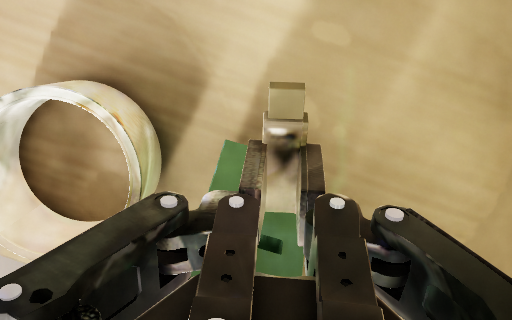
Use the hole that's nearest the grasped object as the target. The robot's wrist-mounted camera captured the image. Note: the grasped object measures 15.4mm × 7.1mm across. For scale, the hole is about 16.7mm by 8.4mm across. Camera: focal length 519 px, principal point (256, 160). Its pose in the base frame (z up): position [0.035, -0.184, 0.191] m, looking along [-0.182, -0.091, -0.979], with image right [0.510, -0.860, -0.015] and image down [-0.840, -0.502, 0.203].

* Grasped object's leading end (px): (279, 207)
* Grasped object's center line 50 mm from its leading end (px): (286, 100)
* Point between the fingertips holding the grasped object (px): (282, 161)
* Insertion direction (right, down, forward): [-0.24, 0.75, 0.61]
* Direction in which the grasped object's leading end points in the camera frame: [-0.02, 0.77, 0.64]
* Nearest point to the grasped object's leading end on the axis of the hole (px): (275, 209)
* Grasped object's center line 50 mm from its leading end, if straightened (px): (320, 104)
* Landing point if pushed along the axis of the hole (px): (267, 240)
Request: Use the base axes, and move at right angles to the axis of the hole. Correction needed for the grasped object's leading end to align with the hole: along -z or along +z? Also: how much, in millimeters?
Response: +z, 1.5 mm
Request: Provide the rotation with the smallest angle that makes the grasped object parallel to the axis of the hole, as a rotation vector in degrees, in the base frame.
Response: [5, 4, -12]
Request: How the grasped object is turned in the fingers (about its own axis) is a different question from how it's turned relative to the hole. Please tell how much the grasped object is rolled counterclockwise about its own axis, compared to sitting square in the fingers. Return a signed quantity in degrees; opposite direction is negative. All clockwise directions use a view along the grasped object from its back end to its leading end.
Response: 2
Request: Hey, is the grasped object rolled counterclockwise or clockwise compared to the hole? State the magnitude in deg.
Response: Counterclockwise, 7 degrees
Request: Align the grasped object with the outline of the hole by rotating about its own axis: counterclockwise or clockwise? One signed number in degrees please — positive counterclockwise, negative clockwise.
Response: -7
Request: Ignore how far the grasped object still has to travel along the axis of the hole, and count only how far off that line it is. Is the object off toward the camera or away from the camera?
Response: away from the camera
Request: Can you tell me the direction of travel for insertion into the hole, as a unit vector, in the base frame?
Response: [-0.87, -0.22, -0.44]
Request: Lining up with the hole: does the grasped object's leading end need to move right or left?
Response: Left
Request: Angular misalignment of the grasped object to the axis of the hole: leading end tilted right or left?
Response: Right
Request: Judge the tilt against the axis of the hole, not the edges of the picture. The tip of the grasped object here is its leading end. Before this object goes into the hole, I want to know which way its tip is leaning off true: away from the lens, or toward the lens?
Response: Away from the lens
